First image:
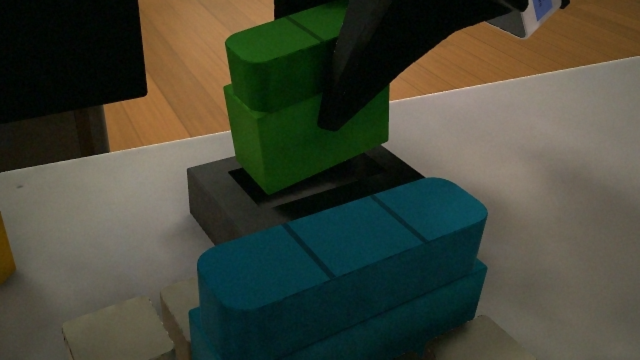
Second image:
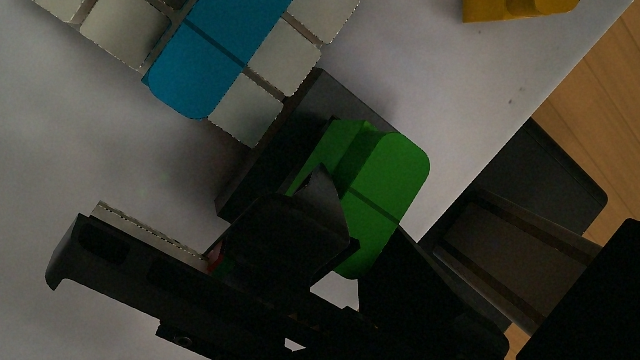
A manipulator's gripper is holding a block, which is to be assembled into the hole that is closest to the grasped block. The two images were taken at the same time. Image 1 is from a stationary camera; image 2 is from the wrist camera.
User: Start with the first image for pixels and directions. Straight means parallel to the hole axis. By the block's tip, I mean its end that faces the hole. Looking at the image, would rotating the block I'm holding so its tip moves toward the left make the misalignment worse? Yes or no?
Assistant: No
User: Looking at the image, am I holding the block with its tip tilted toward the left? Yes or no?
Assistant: No
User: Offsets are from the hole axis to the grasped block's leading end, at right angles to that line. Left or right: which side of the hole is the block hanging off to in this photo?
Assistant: right
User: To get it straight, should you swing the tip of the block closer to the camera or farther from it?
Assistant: closer
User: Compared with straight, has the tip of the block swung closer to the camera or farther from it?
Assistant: farther
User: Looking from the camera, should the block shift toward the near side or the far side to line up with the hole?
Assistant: Far side
